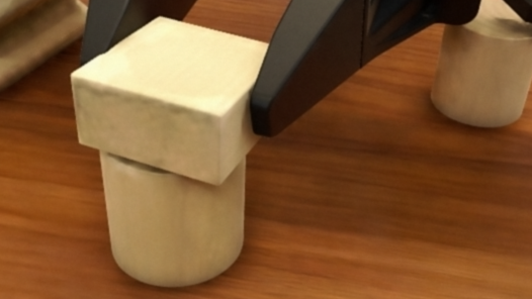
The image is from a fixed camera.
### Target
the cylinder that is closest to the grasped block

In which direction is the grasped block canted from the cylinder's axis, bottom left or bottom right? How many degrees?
Left, 1.0°
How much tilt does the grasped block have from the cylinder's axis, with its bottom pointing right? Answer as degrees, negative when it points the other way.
-1.0
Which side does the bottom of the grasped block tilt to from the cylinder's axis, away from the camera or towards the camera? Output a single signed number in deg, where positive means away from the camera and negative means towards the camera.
-1.0
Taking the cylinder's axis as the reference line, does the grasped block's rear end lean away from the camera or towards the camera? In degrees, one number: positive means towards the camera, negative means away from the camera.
-1.0
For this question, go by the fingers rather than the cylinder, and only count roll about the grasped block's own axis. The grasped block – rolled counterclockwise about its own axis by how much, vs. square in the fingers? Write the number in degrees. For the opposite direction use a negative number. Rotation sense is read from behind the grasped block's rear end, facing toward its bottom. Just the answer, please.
-5.5
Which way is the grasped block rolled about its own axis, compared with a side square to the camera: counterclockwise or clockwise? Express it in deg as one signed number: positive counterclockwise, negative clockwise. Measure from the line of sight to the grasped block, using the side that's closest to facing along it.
-29.9
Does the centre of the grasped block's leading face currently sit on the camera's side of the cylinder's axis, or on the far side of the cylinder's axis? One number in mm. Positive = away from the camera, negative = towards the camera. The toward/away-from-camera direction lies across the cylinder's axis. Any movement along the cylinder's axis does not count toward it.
-2.5
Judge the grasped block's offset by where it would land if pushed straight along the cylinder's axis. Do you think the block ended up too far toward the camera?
Yes
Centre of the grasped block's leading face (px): (187, 127)
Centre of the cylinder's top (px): (173, 129)
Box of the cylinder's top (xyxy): [97, 92, 246, 173]
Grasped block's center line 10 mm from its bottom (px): (186, 82)
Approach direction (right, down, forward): [-0.09, 0.80, 0.59]
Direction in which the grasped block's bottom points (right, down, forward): [-0.10, 0.81, 0.57]
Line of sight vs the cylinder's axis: 56.3°
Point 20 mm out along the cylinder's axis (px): (168, 39)
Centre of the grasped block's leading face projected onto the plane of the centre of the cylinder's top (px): (187, 136)
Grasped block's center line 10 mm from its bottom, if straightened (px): (185, 83)
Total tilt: 1.4°
